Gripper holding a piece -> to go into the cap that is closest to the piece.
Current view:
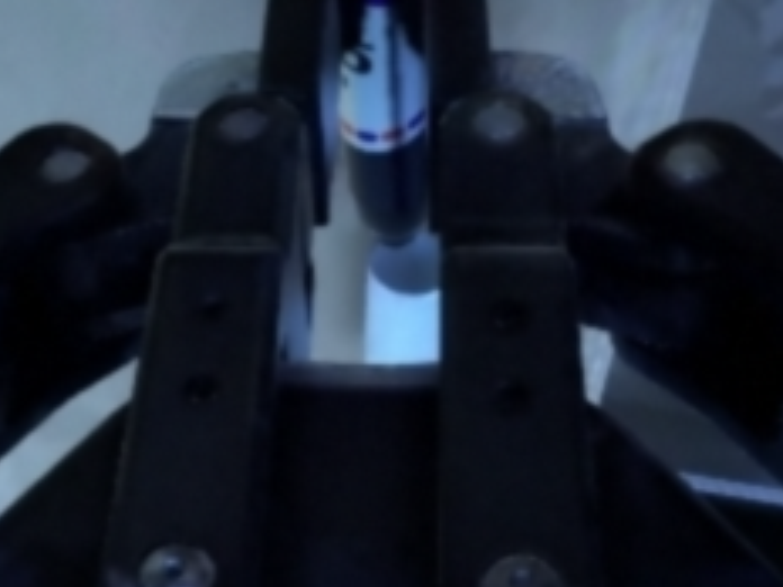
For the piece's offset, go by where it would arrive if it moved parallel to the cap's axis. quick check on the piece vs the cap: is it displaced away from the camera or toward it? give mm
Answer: away from the camera, 2.3 mm

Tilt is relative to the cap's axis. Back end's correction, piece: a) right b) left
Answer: a

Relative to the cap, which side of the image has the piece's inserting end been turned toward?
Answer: Right

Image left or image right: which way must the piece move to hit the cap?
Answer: Image right

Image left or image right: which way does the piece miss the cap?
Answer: Image left

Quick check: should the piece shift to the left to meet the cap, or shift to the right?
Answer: It should shift to the right.

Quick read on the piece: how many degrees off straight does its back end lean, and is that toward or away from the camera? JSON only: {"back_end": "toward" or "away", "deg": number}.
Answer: {"back_end": "toward", "deg": 14}

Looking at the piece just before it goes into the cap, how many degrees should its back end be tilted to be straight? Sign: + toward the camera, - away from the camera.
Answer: -14°

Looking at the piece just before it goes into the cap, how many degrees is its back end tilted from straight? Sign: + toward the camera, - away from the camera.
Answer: +14°
